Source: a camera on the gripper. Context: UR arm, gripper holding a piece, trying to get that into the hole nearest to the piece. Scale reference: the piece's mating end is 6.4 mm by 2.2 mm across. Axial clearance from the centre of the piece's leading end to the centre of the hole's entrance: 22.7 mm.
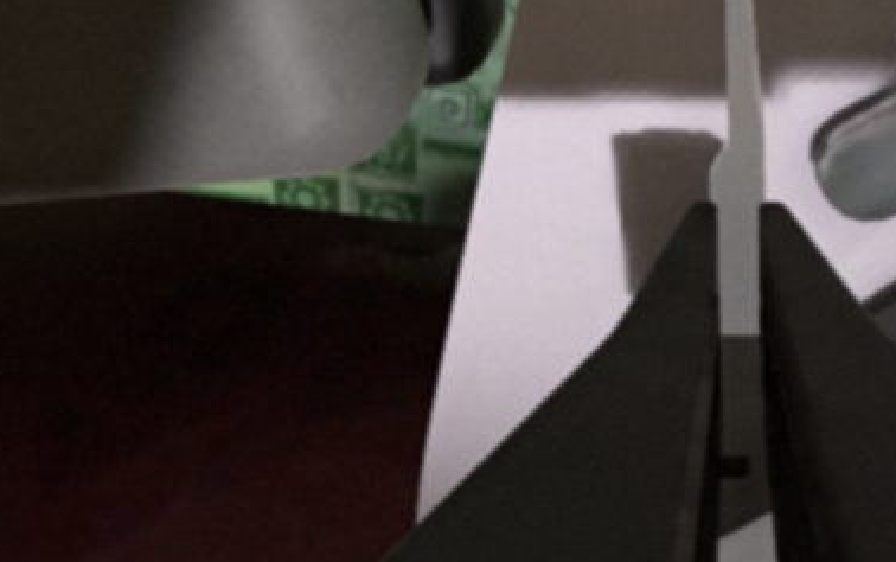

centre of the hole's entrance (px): [720, 467]
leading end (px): [740, 332]
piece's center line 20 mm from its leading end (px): [735, 181]
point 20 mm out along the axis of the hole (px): [712, 351]
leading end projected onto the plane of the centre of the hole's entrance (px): [746, 465]
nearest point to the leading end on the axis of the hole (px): [711, 335]
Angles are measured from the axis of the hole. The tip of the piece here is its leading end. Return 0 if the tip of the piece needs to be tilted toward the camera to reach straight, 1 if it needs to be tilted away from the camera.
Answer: 1
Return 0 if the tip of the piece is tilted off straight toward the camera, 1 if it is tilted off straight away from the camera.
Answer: 0
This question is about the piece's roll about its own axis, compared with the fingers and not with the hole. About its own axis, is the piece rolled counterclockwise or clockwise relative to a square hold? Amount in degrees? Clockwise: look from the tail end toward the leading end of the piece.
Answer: 2 deg clockwise
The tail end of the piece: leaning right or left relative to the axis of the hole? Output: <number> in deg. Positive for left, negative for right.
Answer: -1
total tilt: 8 deg
